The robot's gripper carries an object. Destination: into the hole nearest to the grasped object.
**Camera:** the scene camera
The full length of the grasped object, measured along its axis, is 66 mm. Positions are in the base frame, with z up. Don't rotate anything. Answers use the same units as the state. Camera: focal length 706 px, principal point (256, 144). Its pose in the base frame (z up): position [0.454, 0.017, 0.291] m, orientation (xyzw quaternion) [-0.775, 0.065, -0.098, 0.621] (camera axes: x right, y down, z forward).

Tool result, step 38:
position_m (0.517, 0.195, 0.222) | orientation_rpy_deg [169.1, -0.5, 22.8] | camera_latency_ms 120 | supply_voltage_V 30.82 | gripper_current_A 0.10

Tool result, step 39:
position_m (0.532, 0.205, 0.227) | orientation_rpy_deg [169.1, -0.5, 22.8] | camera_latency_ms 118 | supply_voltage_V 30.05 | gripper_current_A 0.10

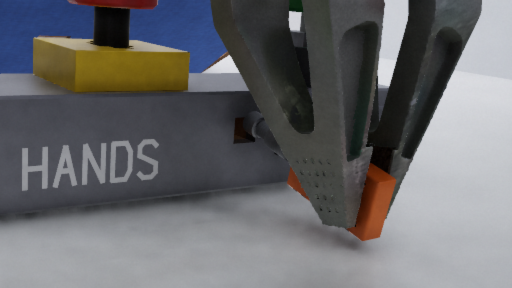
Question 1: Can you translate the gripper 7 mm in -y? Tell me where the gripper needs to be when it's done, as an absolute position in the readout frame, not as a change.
(0.532, 0.198, 0.227)
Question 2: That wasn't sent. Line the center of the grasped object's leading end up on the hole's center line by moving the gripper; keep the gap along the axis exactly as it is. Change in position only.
(0.000, 0.000, -0.004)
